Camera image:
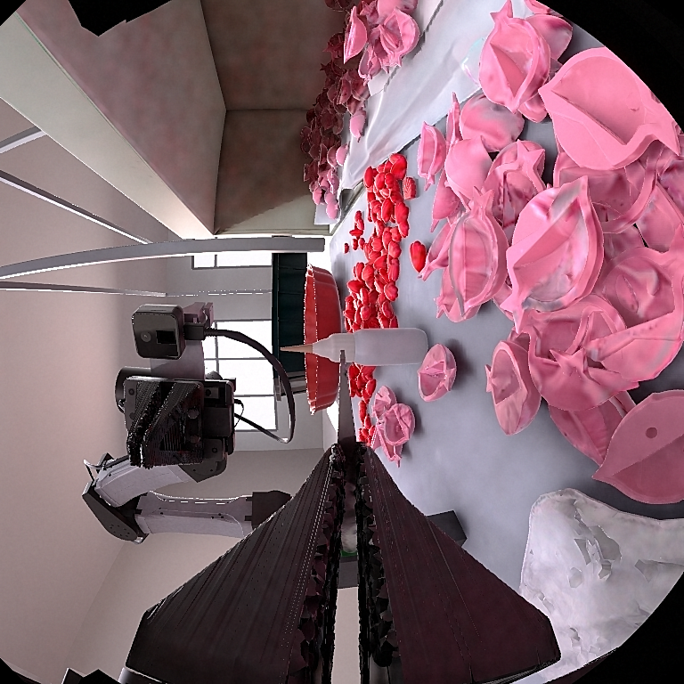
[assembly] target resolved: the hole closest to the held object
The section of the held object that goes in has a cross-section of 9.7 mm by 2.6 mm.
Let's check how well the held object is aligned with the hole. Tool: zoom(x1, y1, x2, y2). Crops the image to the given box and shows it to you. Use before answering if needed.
zoom(300, 490, 400, 590)
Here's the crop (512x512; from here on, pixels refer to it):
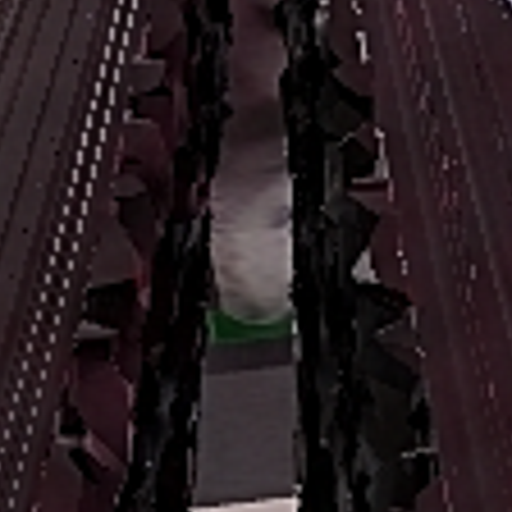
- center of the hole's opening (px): [267, 320]
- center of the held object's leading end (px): [267, 314]
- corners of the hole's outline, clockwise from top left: [211, 312], [316, 299], [323, 328], [217, 341]
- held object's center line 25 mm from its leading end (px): [262, 211]
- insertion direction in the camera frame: [-0.06, 0.90, 0.44]
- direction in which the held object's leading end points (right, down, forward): [0.04, 0.86, 0.51]
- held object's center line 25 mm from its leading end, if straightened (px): [292, 190]
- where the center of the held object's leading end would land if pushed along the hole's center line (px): [266, 320]
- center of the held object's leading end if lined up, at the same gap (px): [268, 314]

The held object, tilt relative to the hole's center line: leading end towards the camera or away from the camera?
away

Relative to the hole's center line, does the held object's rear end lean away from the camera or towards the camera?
towards

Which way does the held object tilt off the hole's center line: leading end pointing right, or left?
right

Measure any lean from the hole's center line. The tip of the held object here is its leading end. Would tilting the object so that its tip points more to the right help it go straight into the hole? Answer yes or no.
no

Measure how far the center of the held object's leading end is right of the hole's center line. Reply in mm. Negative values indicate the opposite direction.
0
